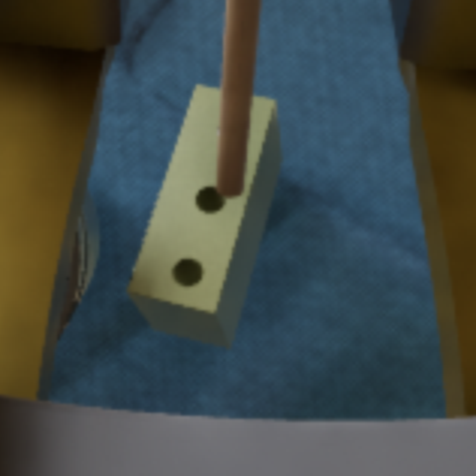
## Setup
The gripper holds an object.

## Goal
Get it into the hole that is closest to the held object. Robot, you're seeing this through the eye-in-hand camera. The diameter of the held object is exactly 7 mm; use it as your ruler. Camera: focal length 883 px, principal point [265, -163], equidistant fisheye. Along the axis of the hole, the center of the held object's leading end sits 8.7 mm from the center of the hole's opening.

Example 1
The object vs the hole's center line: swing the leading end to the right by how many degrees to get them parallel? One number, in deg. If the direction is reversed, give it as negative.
10

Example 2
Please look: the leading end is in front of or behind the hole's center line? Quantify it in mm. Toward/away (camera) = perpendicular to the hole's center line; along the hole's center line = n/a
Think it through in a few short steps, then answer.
Leading end at [229, 187], hole at [210, 199]
Gap along the axis ≈ 8.7 mm
Pushed straight in, it lands at [233, 201]
Its miss has a component of 7.3 px toward the viewer
Scale that way ≈ 3.61 px/mm
Offset = 7.3 / 3.61 = 2.0 mm
Answer: 2.0 mm in front

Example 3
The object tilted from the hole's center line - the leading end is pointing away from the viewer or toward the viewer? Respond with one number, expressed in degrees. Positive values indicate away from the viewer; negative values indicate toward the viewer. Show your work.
Leading end at [229, 187]
50 mm back along its center line: [240, 45]
If it were straight, that would be at [205, 86]
The difference has a component of 35.1 px away from the viewer
At about 4.3 px/mm, that's 35.1 / 4.3 = 8.2 mm
Its tail end leans asin(8.2 / 50) = 9° that way, so its leading end points toward the viewer
Answer: -9

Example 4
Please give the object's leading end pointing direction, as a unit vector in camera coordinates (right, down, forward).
[-0.07, 0.84, 0.53]

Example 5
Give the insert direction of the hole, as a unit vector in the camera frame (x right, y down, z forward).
[0.06, 0.72, 0.69]

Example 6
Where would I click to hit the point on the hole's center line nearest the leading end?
[206, 186]

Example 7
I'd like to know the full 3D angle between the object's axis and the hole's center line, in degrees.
14
